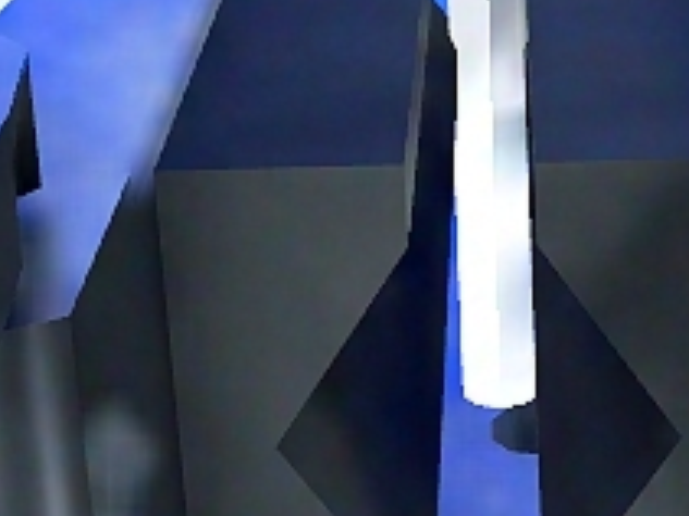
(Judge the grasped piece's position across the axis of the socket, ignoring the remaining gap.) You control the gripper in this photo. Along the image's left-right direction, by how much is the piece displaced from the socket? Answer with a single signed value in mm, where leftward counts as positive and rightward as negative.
+2.6 mm

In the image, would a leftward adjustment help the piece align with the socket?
No

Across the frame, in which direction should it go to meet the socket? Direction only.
right

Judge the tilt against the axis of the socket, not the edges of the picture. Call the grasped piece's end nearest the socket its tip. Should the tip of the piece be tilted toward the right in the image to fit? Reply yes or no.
yes

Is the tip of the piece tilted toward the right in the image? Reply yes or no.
no

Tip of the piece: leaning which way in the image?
Left

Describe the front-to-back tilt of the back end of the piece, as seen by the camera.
Leaning away from the camera
